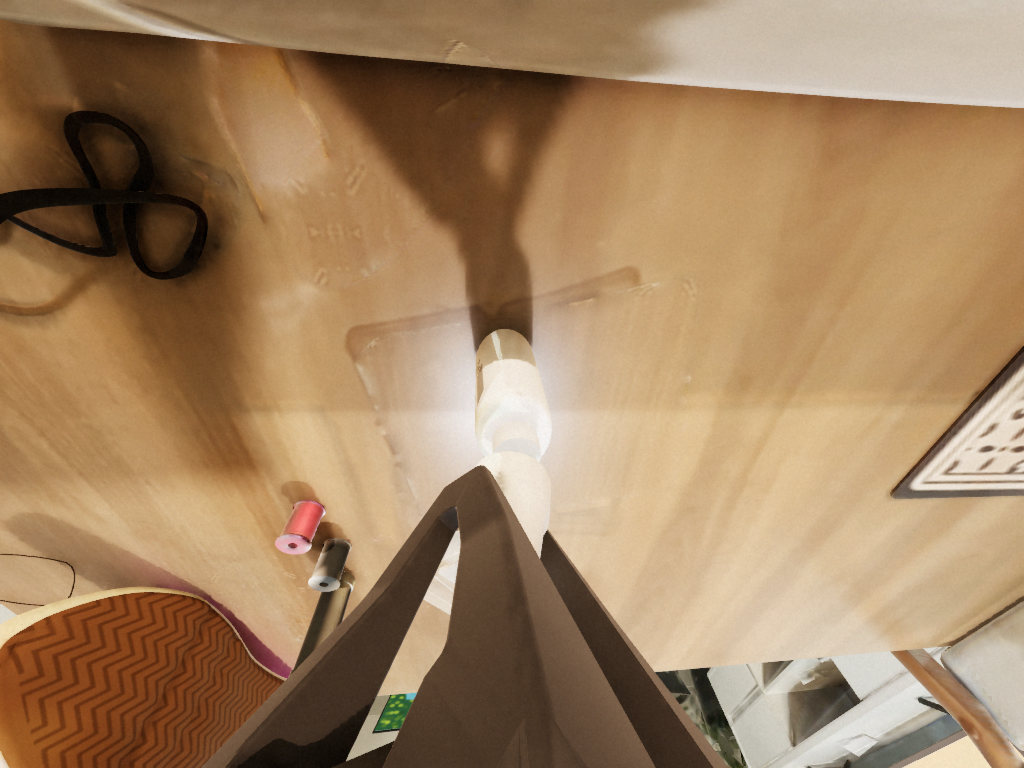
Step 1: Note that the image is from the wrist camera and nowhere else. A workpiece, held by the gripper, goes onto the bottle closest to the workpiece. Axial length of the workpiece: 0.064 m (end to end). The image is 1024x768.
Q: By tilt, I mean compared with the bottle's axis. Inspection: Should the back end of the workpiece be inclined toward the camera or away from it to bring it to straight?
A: The back end should be inclined 5° away from the camera.

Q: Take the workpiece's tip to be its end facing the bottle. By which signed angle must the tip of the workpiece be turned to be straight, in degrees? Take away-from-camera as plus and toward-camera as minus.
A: -5°

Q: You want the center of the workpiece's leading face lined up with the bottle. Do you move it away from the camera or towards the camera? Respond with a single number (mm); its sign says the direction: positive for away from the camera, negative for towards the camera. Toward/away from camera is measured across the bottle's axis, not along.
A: -1.5

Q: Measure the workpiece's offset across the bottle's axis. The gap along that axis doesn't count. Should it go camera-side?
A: Yes.

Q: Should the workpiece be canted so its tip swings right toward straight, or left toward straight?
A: Left

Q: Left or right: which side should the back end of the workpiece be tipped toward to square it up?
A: Right
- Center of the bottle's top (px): [517, 456]
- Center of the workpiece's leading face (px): [511, 481]
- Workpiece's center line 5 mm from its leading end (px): [509, 493]
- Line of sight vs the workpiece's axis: 45°
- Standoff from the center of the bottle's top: 8.7 mm
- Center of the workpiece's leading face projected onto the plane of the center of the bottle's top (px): [509, 460]
